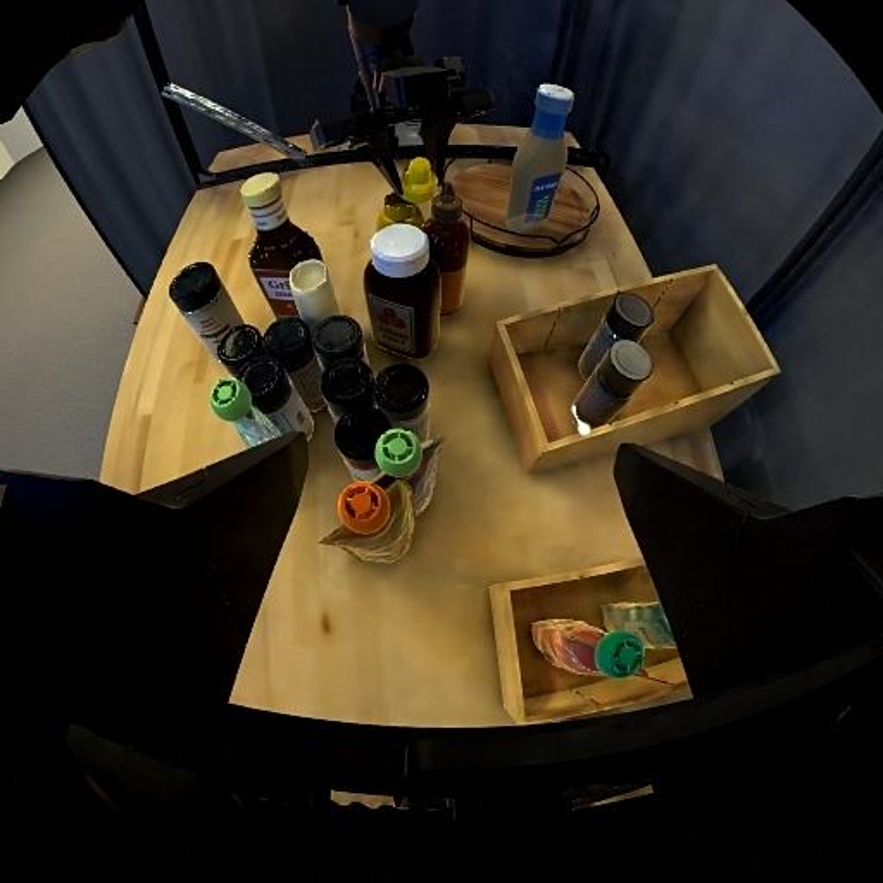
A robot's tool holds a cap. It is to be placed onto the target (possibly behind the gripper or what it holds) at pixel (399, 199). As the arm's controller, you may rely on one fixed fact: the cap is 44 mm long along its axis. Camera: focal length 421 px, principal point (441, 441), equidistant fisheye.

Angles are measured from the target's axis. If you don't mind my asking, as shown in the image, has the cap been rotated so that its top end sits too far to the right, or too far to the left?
Its top end sits 4° too far to the right.

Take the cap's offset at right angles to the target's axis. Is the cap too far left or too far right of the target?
right

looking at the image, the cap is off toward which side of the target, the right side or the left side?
the right side

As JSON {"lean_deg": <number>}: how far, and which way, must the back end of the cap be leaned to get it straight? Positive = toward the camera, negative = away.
{"lean_deg": -15}

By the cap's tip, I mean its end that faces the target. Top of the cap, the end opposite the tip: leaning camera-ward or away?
Camera-ward

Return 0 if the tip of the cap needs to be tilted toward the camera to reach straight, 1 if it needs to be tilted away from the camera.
0
